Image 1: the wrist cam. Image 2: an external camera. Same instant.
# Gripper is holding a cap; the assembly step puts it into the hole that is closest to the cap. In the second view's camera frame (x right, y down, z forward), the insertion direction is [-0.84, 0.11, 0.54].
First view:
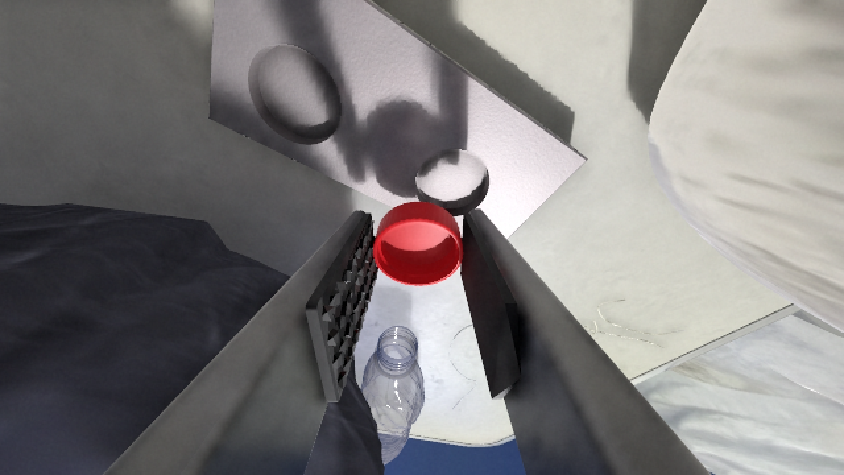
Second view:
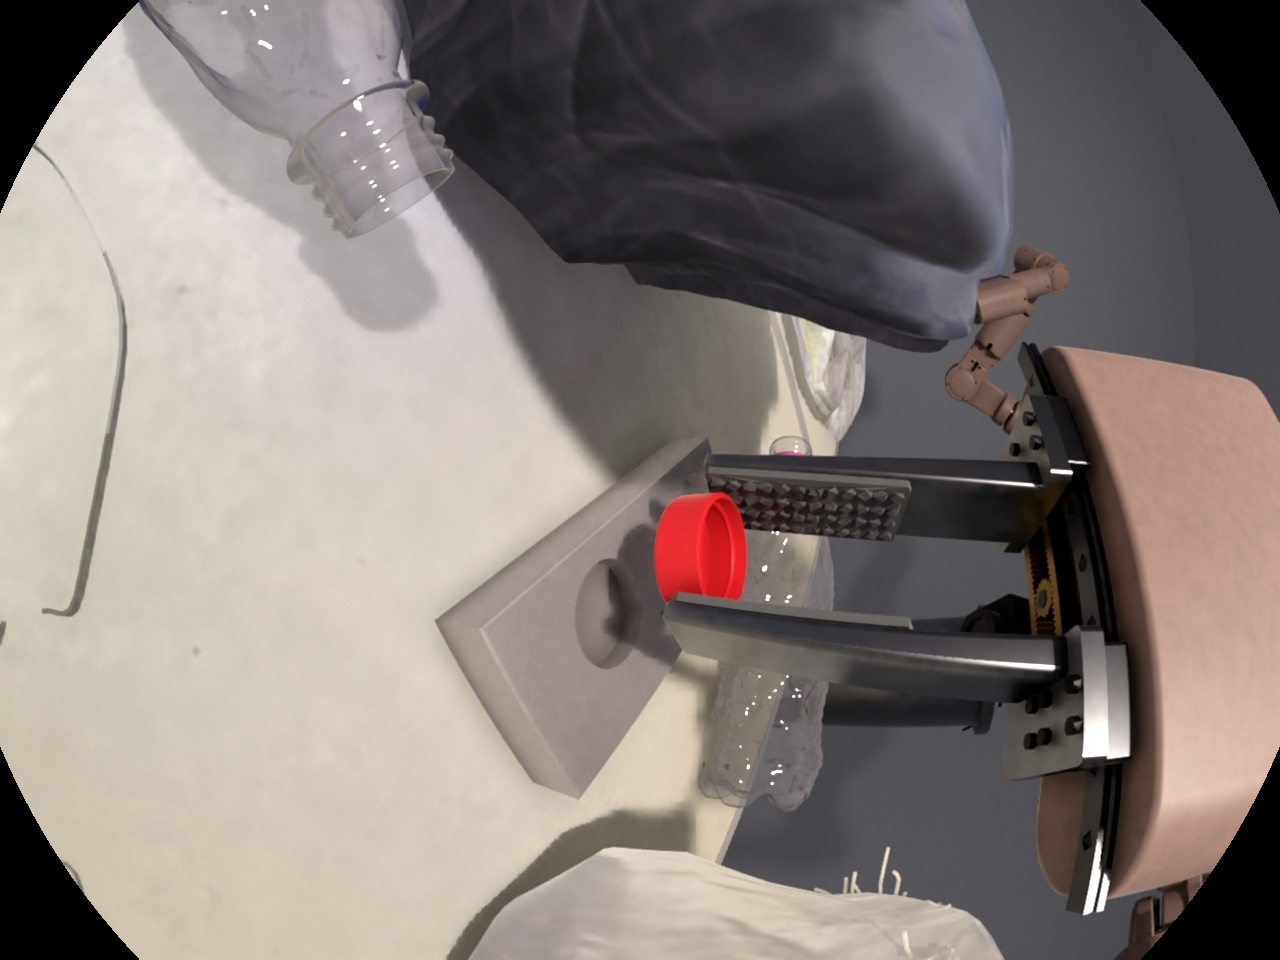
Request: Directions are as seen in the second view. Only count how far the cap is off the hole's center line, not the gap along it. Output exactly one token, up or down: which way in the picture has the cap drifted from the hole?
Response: up
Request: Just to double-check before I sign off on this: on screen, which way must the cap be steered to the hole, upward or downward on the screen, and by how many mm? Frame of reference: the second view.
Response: Downward, 15.6 mm
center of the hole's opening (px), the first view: (451,186)
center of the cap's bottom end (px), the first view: (418,235)
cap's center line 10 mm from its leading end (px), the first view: (418,253)
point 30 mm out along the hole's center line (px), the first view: (457,228)
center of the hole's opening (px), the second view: (611,613)
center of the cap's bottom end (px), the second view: (683,556)
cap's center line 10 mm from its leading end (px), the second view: (720,555)
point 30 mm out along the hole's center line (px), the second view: (710,618)
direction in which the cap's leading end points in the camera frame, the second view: [-0.84, 0.09, 0.54]
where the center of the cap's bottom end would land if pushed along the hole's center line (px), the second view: (609,557)
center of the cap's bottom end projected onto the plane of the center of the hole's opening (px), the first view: (420,203)
